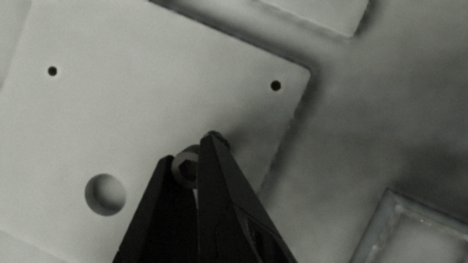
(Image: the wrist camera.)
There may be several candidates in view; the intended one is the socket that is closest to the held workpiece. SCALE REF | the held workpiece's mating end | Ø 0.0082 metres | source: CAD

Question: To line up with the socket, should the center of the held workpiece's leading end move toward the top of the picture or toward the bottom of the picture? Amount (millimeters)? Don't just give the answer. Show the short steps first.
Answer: Leading end at (219, 146), socket at (213, 142)
Gap along the axis ≈ 3.3 mm
Pushed straight in, it lands at (221, 145)
Its miss has a component of 2.6 px toward the bottom of the picture
Scale that way ≈ 2.6 px/mm
Offset = 2.6 / 2.6 = 1.0 mm
Answer: 1.0 mm up
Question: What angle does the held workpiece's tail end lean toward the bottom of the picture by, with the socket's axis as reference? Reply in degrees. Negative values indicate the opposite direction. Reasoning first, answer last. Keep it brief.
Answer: Leading end at (219, 146)
20 mm back along its center line: (199, 162)
If it were straight, that would be at (209, 155)
The difference has a component of 7.7 px toward the bottom of the picture
At about 2.98 px/mm, that's 7.7 / 2.98 = 2.6 mm
Its tail end leans asin(2.6 / 20) = 7° that way, so its leading end points toward the top of the picture
Answer: 7
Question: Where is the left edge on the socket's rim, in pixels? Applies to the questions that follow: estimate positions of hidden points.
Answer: (201, 142)
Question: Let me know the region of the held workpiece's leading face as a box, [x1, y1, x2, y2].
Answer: [209, 135, 229, 157]
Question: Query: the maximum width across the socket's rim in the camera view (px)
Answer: 23
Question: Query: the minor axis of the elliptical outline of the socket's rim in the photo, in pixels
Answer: 23
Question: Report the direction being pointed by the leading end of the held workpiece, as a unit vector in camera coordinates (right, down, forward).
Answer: [0.31, -0.24, 0.92]
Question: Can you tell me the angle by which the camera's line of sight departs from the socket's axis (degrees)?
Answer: 13
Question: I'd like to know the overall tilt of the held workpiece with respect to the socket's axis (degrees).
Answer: 13
